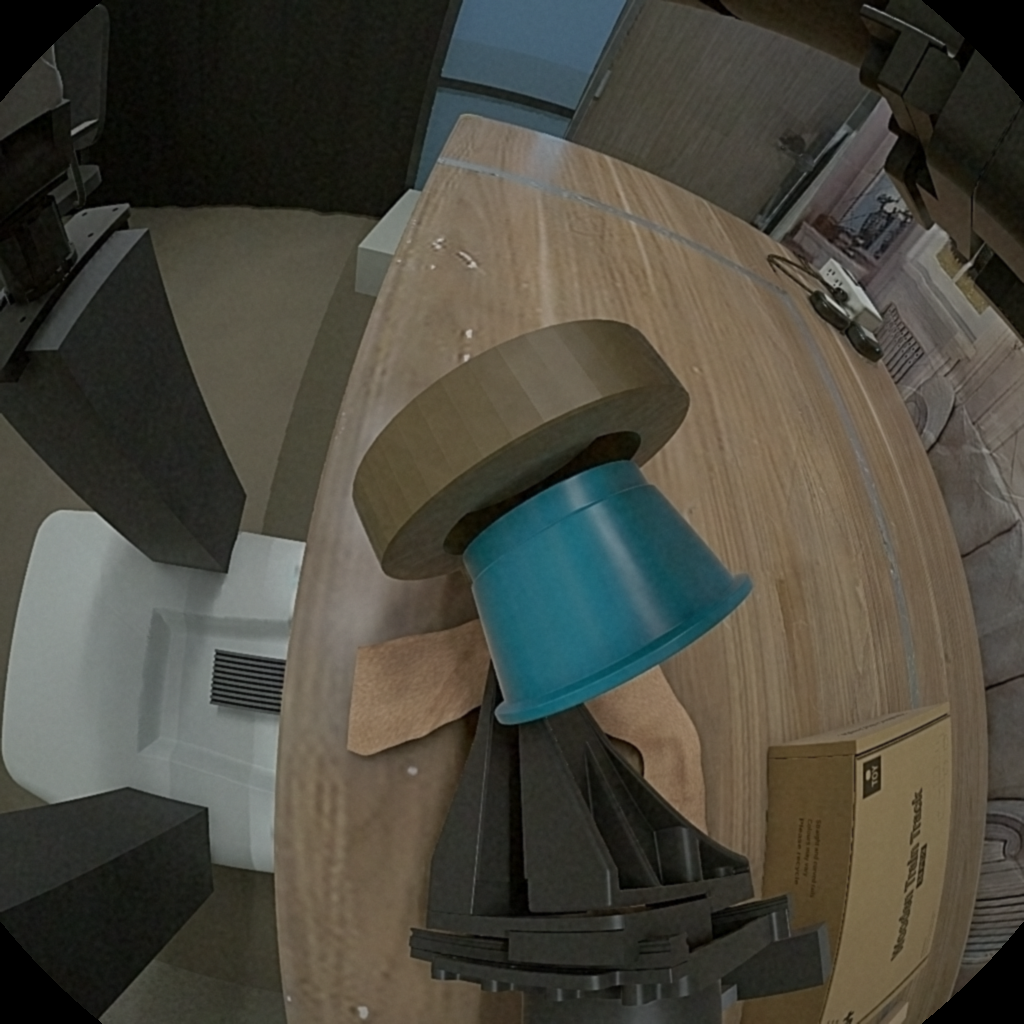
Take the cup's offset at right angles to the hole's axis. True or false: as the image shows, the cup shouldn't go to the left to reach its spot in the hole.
True
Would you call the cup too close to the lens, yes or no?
No
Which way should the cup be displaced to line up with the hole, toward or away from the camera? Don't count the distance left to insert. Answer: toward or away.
toward
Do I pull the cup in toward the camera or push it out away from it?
Pull it in toward the camera, 3.2 mm.
